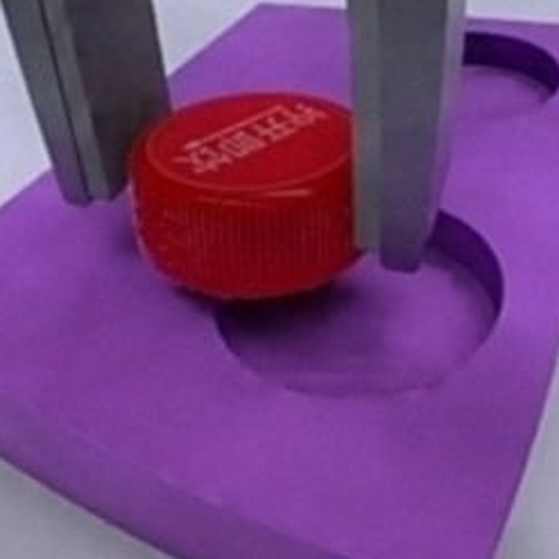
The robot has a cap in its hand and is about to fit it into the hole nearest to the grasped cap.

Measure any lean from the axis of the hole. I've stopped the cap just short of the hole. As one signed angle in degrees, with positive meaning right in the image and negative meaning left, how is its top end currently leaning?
3°
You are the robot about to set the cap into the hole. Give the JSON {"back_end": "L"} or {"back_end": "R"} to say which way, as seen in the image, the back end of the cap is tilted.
{"back_end": "R"}
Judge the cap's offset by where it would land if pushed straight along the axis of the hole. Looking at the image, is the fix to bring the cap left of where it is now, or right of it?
The fix is to bring it right.
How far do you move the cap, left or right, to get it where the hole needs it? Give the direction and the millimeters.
11.7 mm right
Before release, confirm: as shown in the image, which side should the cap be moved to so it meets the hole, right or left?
Right
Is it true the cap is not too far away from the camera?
No
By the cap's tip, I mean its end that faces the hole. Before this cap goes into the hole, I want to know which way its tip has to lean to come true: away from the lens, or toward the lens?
Away from the lens
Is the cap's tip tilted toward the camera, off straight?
Yes.
